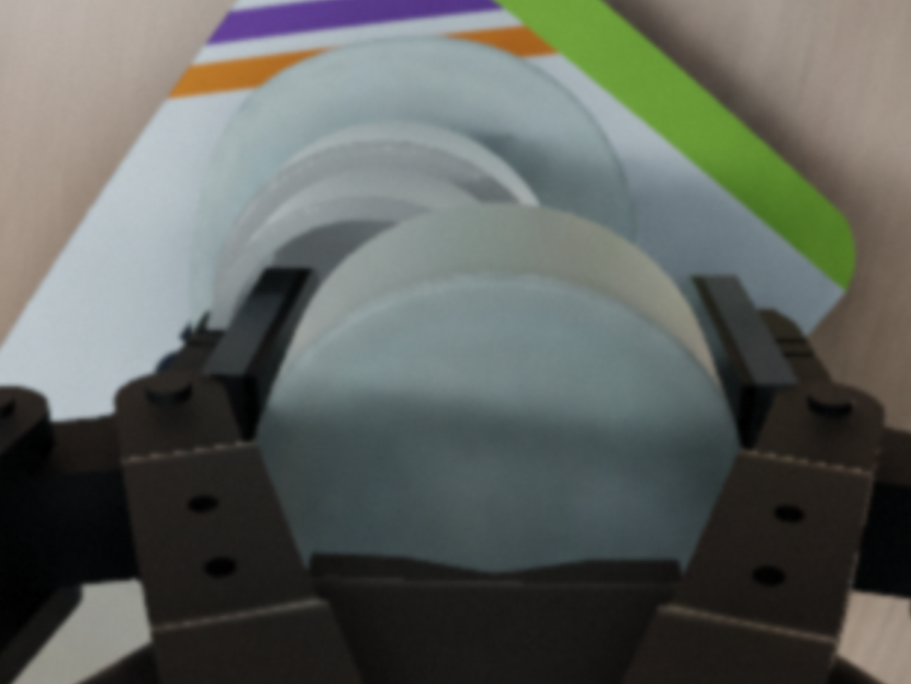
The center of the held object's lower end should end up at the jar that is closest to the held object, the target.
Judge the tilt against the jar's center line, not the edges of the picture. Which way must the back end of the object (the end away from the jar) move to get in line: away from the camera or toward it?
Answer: Toward it
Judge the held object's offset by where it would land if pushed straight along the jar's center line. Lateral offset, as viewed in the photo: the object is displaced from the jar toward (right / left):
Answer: Right
